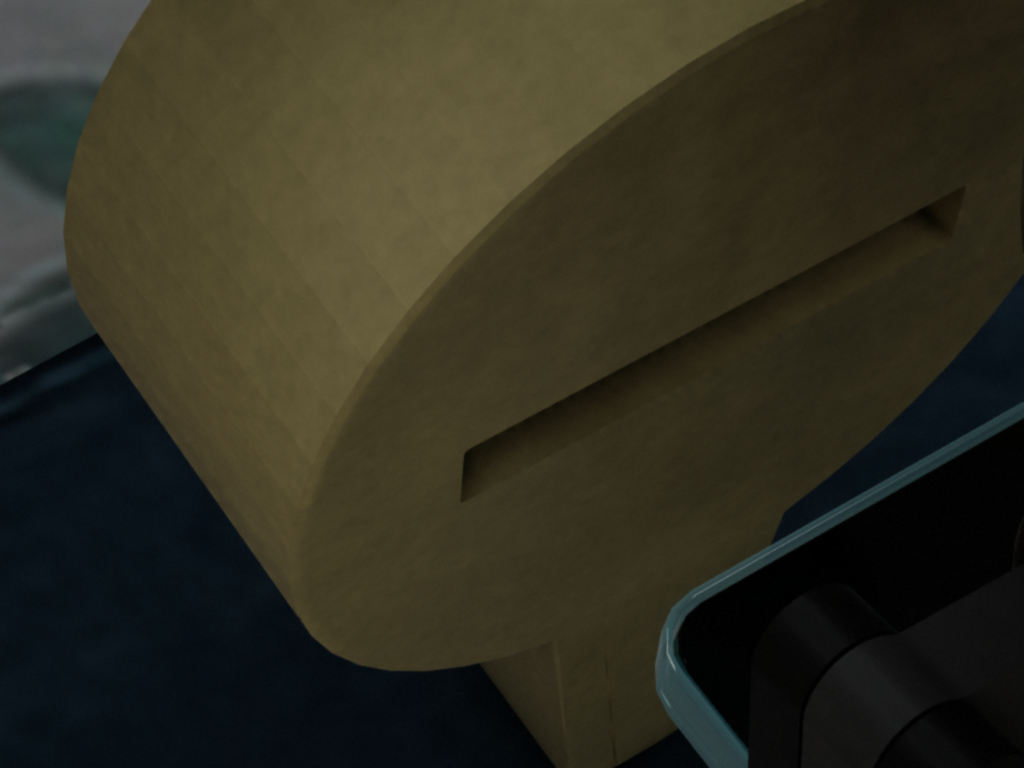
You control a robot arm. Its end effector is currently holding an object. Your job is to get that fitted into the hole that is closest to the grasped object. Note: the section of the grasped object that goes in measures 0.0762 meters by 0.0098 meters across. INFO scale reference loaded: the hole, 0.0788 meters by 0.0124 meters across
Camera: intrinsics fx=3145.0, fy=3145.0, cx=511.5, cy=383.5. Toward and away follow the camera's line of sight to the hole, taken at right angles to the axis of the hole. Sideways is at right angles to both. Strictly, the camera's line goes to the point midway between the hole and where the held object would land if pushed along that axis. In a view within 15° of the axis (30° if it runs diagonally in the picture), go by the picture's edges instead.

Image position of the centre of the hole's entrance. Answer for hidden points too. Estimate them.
[718, 340]

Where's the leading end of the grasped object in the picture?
[873, 502]

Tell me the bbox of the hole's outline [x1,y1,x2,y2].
[460, 184, 967, 504]

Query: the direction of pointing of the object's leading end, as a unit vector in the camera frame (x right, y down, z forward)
[-0.56, -0.70, 0.45]

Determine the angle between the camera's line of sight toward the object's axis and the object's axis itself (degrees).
69

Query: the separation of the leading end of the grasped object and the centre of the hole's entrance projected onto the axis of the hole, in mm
27.4

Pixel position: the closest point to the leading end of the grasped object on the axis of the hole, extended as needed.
[847, 496]

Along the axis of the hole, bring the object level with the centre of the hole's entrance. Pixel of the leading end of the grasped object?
[746, 349]

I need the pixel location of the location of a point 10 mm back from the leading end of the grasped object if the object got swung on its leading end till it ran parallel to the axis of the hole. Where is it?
[921, 560]

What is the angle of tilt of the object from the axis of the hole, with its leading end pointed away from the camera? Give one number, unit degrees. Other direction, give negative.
1

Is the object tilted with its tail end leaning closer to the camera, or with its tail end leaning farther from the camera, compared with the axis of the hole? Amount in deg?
1 degree closer

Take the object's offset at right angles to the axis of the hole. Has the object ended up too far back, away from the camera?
Yes

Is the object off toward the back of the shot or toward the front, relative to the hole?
Toward the back

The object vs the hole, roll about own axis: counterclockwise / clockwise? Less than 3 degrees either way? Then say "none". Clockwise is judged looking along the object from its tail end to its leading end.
none

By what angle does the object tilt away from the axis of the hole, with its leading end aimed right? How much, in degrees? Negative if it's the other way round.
-1

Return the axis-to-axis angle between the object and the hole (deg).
1

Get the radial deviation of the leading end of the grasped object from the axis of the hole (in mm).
8.0
